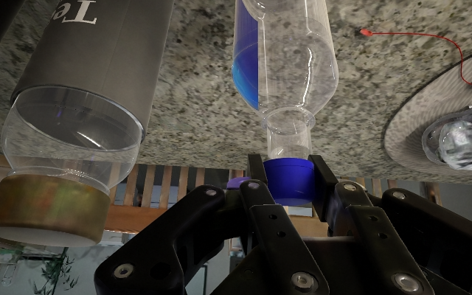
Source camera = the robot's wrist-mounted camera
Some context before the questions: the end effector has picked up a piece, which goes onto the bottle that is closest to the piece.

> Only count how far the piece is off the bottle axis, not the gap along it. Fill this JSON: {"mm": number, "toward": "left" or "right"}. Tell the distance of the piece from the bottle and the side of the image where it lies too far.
{"mm": 2.6, "toward": "left"}
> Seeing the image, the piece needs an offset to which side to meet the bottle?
The right
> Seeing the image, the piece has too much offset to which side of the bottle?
The left
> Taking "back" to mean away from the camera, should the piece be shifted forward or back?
back
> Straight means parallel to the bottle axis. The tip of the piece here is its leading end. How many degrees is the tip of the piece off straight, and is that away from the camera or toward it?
8°, toward the camera
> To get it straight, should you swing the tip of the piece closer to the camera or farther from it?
farther
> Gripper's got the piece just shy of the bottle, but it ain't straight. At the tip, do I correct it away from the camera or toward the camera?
Away
